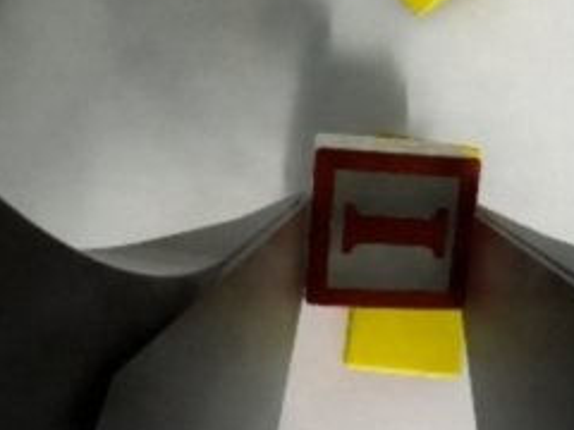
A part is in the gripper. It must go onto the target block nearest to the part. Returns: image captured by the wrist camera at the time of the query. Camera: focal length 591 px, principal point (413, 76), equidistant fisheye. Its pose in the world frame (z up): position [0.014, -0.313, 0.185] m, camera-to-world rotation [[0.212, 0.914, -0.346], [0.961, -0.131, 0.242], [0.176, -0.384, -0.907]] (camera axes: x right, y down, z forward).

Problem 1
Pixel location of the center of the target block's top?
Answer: (416, 254)
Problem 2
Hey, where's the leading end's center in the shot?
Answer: (376, 201)
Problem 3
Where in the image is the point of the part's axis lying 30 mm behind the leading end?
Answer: (392, 236)
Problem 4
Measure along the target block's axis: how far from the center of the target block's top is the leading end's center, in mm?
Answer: Unclear when looking along the axis: roughly 0 to 16 mm. A side view would help.
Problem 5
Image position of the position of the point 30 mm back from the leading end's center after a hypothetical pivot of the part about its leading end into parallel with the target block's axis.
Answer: (395, 171)
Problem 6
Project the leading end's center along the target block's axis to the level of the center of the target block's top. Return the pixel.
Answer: (371, 209)
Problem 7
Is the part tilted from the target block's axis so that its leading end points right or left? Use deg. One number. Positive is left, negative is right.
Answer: 0
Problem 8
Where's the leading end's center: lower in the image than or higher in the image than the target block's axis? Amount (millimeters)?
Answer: Higher, 11 mm
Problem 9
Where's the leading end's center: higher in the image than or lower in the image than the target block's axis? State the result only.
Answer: Higher
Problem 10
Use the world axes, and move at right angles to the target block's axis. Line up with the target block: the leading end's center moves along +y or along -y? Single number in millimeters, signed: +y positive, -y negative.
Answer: +9
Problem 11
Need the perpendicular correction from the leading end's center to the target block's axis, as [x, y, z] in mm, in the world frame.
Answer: [13.0, 8.8, 0.0]
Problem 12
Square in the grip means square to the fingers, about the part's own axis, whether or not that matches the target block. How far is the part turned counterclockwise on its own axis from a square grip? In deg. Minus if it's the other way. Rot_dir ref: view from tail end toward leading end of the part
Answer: -1
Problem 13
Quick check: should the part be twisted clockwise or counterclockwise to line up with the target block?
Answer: clockwise
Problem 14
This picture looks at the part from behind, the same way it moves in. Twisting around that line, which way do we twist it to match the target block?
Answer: Clockwise.
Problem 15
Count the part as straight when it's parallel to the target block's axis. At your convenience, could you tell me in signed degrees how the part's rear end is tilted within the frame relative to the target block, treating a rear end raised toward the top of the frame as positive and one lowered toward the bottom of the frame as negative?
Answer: -23°
